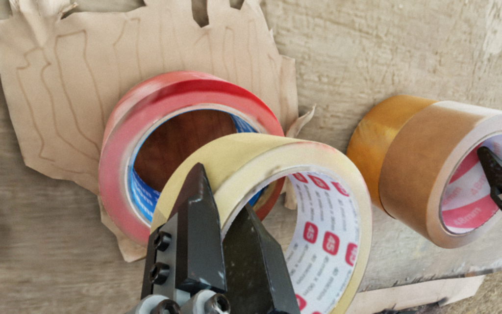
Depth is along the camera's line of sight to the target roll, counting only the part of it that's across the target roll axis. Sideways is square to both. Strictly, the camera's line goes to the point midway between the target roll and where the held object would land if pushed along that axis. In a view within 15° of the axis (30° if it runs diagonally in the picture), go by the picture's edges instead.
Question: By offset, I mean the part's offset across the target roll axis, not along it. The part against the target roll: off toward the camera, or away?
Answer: away

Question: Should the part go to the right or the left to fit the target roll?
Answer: It should go to the left.

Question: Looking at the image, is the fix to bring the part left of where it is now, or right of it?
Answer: The fix is to bring it left.

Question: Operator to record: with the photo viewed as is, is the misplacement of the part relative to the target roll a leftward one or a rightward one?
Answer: Rightward

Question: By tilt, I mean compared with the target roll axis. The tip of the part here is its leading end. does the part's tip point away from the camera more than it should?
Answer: yes

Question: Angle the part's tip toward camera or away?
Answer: toward

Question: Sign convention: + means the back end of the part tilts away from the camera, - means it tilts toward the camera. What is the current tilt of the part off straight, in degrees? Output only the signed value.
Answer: -5

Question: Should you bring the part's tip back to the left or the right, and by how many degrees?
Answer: The right, 13°
